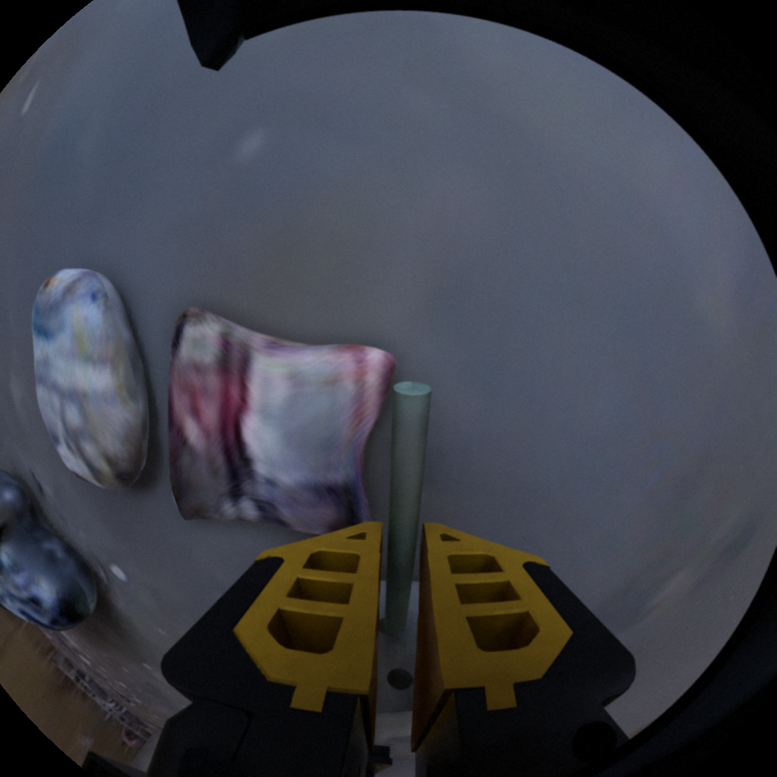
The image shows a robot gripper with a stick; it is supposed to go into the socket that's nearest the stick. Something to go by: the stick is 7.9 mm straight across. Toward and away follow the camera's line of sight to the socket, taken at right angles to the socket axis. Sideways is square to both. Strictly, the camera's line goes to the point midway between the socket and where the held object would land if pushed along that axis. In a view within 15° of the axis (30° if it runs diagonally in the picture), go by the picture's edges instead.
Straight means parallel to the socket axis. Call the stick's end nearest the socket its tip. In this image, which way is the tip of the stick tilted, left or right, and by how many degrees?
Right, 10 degrees
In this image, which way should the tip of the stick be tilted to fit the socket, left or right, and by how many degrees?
Left, 10 degrees
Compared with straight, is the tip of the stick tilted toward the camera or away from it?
The tip is tilted 10° away from the camera.
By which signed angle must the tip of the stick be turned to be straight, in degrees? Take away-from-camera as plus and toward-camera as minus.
-10°
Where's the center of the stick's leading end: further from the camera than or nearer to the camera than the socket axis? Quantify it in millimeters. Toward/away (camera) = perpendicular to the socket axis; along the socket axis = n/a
5.6 mm nearer
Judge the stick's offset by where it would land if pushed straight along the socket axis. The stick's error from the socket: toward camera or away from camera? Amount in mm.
Toward camera, 5.6 mm.
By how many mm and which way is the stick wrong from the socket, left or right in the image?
2.3 mm right
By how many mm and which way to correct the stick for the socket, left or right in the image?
2.3 mm left
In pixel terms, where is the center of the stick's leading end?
(395, 626)
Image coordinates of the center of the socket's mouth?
(388, 626)
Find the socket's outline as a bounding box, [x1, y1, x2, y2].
[377, 617, 400, 635]
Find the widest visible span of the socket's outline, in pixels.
23
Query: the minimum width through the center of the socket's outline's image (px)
18
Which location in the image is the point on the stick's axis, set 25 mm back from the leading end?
(398, 592)
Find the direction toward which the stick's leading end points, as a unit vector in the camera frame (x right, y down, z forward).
[-0.03, 0.93, 0.36]
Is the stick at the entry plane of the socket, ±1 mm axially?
No
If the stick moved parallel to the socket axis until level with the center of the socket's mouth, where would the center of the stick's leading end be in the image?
(388, 638)
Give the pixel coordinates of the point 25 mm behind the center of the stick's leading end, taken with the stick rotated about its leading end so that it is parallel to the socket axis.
(415, 588)
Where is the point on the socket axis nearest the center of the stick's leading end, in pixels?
(394, 614)
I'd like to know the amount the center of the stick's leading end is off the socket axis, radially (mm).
6.1
